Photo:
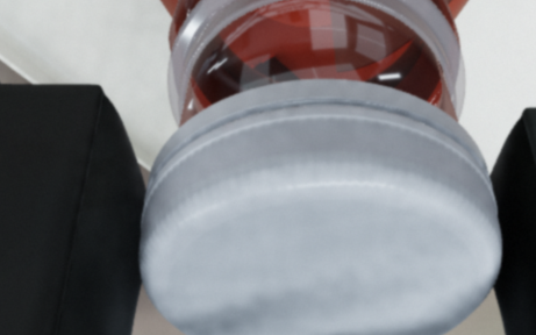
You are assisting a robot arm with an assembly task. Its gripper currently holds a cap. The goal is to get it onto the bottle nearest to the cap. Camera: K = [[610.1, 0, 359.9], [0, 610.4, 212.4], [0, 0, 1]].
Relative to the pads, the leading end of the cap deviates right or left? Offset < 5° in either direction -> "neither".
neither
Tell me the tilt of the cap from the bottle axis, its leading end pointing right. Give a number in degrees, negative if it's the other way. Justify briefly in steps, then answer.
Leading end at [322, 210]
10 mm back along its center line: [325, 280]
If it were straight, that would be at [323, 274]
The difference has a component of 1.0 px right
At about 9.15 px/mm, that's 1.0 / 9.15 = 0.1 mm
Its tail end leans asin(0.1 / 10) = 1° that way, so its leading end points left
=> -1
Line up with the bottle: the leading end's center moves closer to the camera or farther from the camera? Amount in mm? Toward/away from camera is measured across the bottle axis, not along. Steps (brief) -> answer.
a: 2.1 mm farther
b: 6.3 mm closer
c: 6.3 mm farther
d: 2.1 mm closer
Leading end at [322, 210], bottle at [322, 169]
Gap along the axis ≈ 5.0 mm
Pushed straight on, it lands at [321, 182]
Its miss has a component of 12.8 px farther from the camera
Scale that way ≈ 6.0 px/mm
Offset = 12.8 / 6.0 = 2.1 mm
=> d
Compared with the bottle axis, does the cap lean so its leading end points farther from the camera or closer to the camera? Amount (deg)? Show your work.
Leading end at [322, 210]
10 mm back along its center line: [325, 280]
If it were straight, that would be at [323, 274]
The difference has a component of 6.2 px farther from the camera
At about 5.77 px/mm, that's 6.2 / 5.77 = 1.1 mm
Its tail end leans asin(1.1 / 10) = 6° that way, so its leading end points closer to the camera
=> closer, 6°
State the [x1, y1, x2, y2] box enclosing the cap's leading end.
[149, 77, 488, 296]
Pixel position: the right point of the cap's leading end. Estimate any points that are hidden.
[485, 204]
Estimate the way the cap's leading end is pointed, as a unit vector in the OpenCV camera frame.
[-0.07, -0.78, 0.62]
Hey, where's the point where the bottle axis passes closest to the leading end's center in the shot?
[323, 197]
